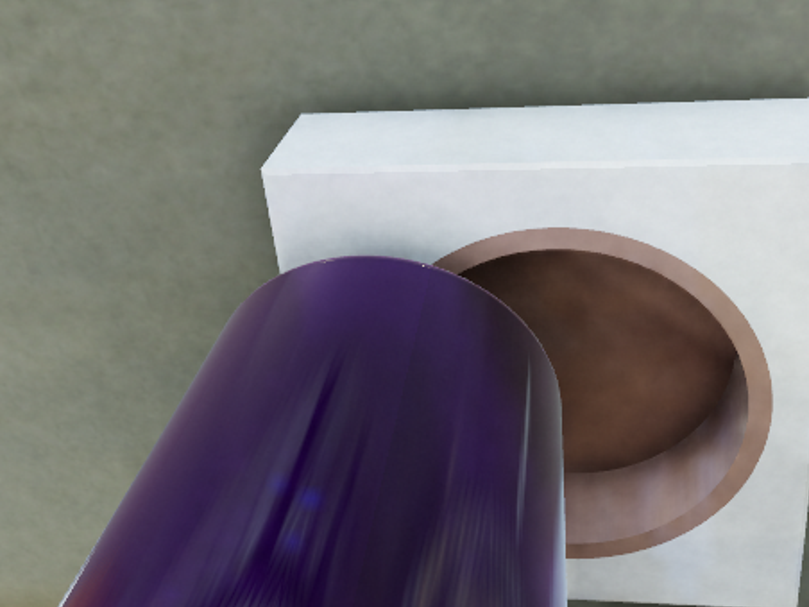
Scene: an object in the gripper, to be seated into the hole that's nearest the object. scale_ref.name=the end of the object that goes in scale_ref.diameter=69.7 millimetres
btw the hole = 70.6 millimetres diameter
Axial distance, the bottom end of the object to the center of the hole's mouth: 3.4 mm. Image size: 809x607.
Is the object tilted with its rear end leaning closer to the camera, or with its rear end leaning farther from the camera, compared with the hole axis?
farther
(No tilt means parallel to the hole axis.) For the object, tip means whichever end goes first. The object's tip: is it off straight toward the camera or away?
Toward, by 4°.
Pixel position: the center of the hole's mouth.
(561,408)
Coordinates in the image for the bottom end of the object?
(387,392)
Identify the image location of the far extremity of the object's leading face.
(371,507)
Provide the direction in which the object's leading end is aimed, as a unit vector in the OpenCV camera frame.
[0.12, -0.56, 0.82]
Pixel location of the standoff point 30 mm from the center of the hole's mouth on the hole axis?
(553,514)
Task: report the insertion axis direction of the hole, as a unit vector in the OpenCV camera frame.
[0.15, -0.49, 0.86]
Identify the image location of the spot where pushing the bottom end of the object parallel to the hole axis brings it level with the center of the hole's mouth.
(390,382)
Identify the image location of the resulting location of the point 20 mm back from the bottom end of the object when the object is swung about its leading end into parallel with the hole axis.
(366,458)
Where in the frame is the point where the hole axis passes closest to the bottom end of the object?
(560,419)
